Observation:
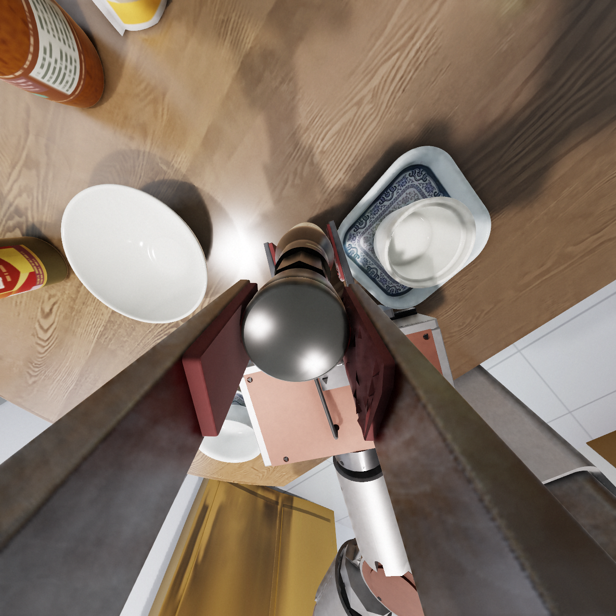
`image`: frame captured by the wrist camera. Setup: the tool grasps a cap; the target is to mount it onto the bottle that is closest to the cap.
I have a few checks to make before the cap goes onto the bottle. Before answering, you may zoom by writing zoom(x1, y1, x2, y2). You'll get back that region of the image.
zoom(240, 250, 390, 400)
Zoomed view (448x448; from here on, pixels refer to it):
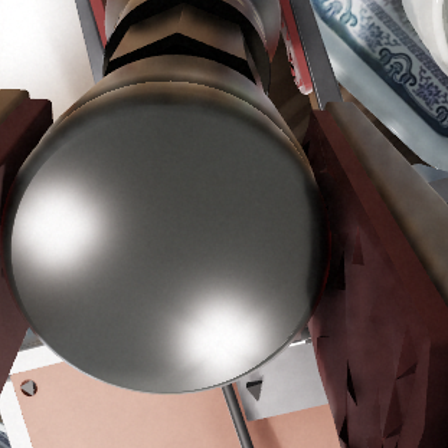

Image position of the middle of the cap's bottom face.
[176, 174]

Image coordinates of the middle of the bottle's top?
[179, 124]

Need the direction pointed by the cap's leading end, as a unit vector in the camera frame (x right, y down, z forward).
[-0.01, -0.29, 0.96]

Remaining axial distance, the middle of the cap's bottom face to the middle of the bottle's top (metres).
0.007 m

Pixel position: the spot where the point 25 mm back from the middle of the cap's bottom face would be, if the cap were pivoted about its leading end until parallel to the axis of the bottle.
[163, 285]

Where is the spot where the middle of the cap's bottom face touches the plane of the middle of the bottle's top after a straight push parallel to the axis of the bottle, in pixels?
[178, 153]

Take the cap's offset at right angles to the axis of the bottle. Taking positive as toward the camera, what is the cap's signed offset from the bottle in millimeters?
-4 mm

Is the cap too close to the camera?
No.

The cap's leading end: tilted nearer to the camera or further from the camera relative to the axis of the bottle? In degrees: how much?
further, 8.0°
